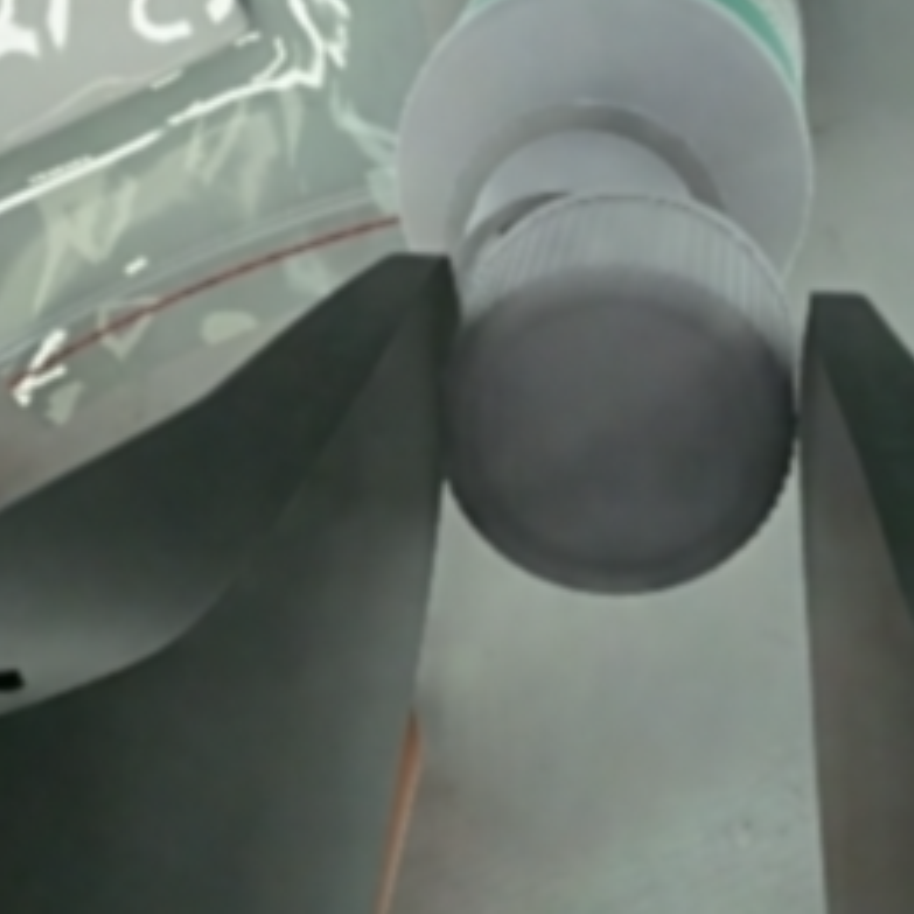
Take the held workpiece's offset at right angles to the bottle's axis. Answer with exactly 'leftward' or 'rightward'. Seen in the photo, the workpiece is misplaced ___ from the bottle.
rightward
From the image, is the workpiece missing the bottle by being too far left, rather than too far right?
No
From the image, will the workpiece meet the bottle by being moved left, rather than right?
Yes
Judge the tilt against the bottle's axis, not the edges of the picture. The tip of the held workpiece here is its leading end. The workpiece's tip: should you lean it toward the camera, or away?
toward
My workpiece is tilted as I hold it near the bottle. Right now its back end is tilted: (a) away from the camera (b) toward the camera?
b
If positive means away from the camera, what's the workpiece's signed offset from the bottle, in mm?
-3 mm
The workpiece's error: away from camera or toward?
Toward the camera.
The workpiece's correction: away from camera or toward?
Away from the camera.
